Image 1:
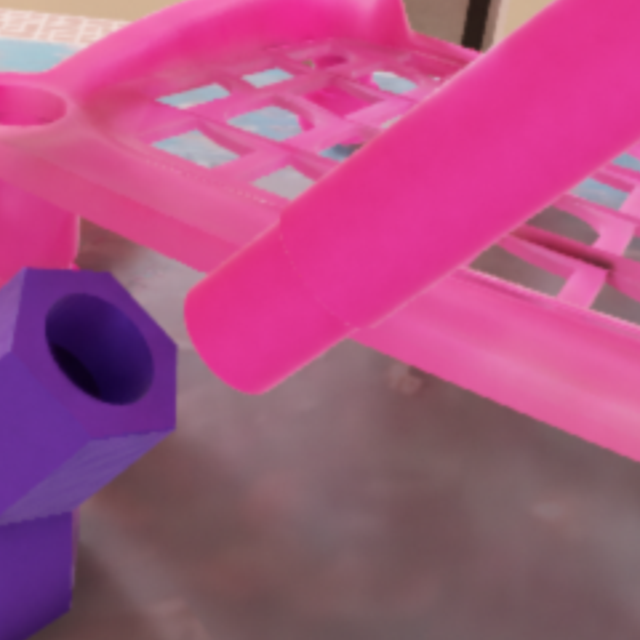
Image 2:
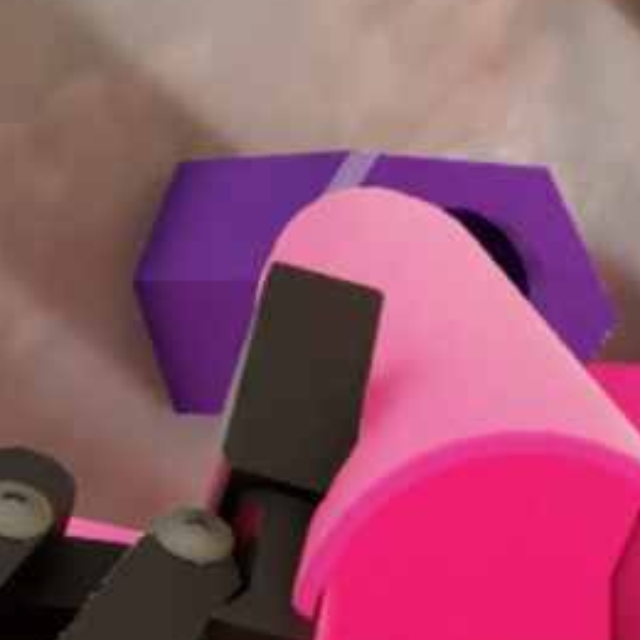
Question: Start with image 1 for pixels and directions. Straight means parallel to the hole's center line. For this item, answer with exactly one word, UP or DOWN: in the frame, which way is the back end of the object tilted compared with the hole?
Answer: DOWN

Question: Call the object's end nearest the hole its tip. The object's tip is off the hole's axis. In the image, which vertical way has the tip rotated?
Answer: Up

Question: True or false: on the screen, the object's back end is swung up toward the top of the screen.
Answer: False

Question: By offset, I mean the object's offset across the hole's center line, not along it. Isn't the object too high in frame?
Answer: No

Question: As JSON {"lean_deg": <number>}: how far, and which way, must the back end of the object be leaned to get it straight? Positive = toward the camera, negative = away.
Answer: {"lean_deg": 4}

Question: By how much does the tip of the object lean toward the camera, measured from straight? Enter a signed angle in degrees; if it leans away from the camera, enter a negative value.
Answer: 4°
